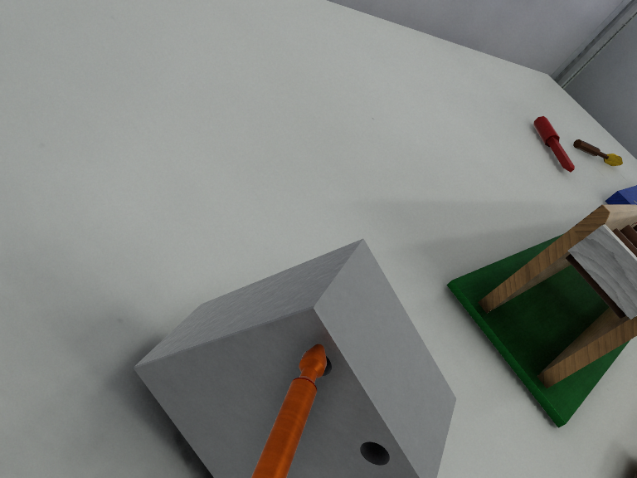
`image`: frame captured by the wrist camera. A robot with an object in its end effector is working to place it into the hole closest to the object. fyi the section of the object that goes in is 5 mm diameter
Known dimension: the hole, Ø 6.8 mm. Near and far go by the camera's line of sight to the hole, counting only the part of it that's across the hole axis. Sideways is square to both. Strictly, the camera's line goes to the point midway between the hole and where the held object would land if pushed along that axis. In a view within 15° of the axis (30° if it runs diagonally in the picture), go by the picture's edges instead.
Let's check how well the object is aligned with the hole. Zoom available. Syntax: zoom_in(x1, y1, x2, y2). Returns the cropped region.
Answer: zoom_in(240, 260, 430, 450)
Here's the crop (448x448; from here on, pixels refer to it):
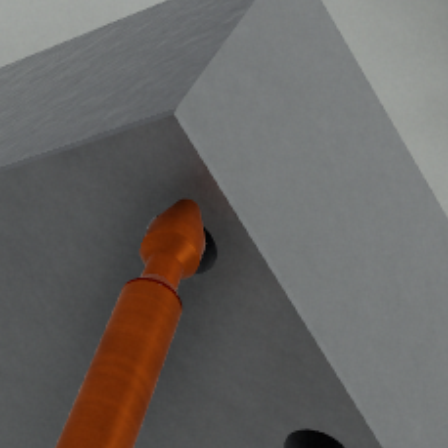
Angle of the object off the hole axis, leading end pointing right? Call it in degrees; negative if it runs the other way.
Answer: -7.8
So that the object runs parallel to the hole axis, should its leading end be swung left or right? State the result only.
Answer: Right
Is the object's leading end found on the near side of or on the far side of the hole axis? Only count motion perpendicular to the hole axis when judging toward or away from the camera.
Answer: Near side
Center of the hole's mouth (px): (181, 243)
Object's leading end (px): (188, 206)
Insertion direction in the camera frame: [0.39, -0.43, 0.81]
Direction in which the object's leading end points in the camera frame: [0.25, -0.47, 0.85]
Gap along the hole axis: 1.6 mm
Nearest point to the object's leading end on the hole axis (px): (174, 255)
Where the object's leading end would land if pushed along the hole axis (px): (195, 195)
